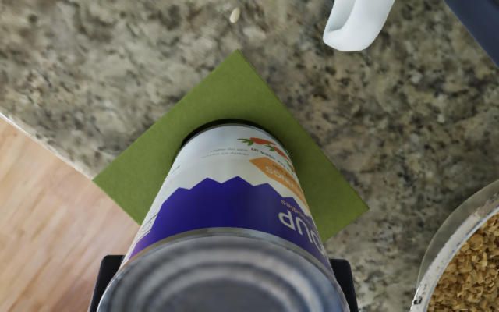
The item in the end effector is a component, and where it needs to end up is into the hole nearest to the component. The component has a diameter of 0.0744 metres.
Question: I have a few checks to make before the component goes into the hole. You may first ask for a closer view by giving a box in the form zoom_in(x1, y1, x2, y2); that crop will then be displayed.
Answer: zoom_in(70, 2, 380, 312)
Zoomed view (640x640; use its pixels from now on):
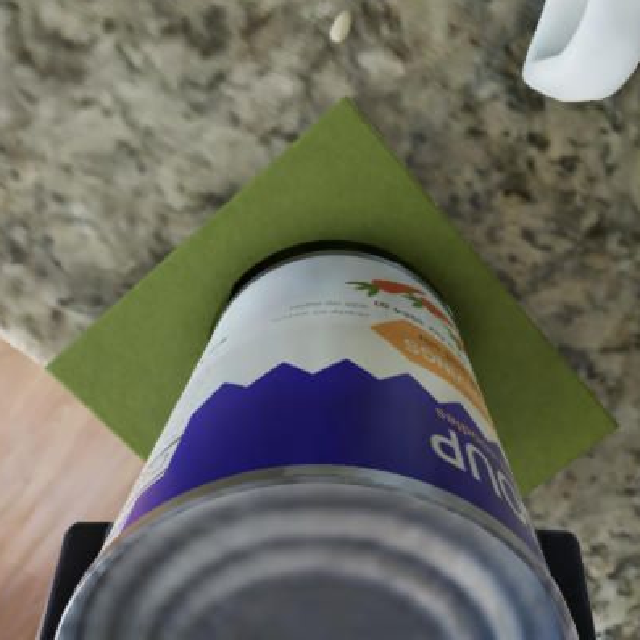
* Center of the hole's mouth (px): (334, 366)
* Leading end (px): (337, 375)
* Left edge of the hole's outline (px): (205, 357)
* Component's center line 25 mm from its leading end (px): (335, 416)
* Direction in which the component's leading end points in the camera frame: [-0.02, -0.34, 0.94]
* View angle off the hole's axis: 21°
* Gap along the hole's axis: 5 mm
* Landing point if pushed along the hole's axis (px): (338, 369)
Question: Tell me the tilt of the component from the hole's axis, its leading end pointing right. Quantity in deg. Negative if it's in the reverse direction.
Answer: 0
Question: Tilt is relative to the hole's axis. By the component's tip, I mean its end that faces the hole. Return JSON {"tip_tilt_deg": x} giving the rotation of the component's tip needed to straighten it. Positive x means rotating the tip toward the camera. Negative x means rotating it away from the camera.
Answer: {"tip_tilt_deg": -3}
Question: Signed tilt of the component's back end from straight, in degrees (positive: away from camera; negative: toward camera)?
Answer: +3°
